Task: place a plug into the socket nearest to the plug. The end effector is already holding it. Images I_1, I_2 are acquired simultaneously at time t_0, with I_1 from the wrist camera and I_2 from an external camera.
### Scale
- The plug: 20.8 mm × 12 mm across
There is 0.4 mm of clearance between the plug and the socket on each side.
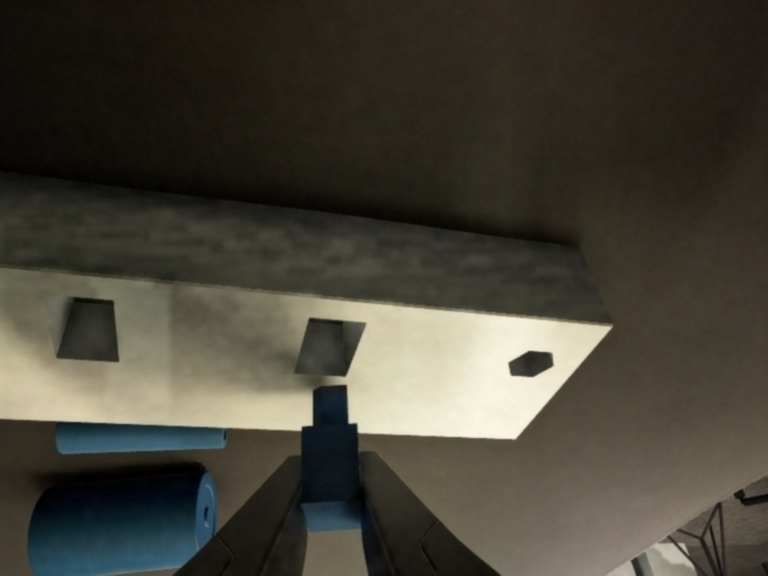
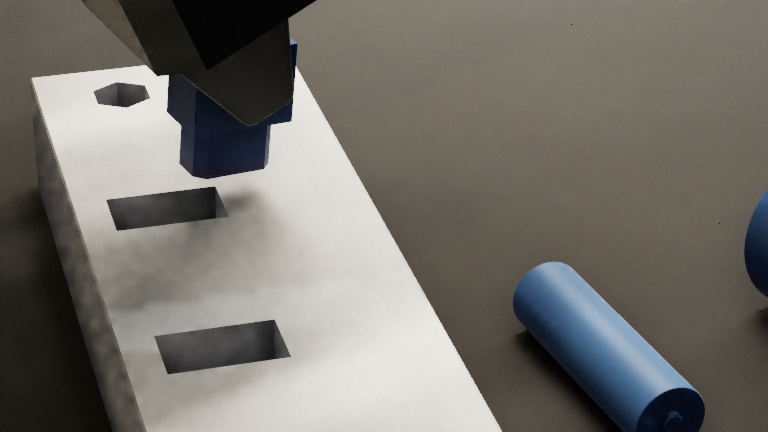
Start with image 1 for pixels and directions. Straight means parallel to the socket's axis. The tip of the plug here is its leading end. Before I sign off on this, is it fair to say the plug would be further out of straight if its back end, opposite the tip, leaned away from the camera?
Yes
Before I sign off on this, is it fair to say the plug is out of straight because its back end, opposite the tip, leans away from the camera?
Yes
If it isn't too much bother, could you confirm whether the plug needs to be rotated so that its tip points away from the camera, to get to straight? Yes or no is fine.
Yes
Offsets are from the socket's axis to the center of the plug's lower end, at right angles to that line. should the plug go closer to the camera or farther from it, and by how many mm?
closer to the camera, 12.8 mm
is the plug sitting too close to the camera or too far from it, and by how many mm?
too far from the camera, 12.8 mm
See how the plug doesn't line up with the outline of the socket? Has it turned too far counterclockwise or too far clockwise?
counterclockwise
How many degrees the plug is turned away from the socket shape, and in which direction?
15° counterclockwise
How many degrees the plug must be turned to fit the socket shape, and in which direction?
15° clockwise
